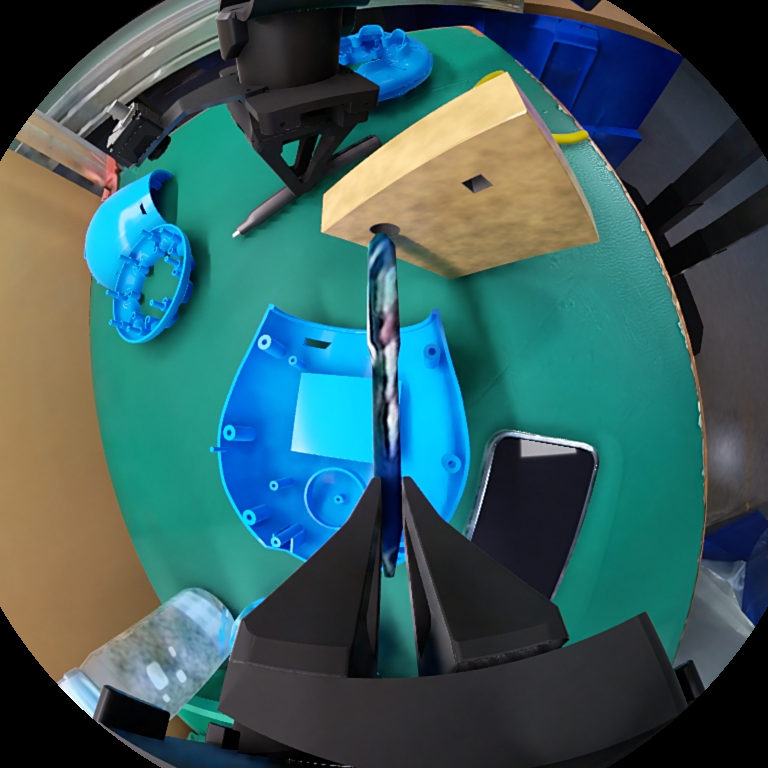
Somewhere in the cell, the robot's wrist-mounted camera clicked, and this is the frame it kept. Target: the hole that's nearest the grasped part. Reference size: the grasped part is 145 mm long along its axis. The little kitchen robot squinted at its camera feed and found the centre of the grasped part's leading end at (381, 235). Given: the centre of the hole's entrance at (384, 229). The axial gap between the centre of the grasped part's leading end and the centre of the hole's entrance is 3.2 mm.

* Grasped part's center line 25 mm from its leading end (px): (382, 284)
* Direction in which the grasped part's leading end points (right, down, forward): [-0.02, -0.99, 0.13]
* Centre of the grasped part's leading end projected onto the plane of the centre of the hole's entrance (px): (381, 229)

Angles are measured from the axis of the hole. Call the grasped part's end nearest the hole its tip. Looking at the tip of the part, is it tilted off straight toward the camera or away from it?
Away

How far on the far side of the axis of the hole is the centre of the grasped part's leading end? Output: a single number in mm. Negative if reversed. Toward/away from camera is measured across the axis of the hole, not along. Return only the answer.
-0.4
